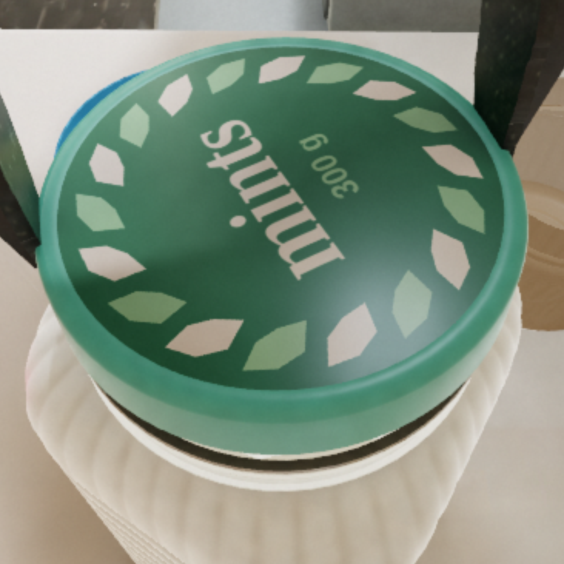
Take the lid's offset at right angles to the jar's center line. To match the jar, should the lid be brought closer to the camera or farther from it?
Closer
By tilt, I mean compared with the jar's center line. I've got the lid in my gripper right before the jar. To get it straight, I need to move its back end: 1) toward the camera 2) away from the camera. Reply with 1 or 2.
1
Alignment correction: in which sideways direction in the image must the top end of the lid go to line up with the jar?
Right
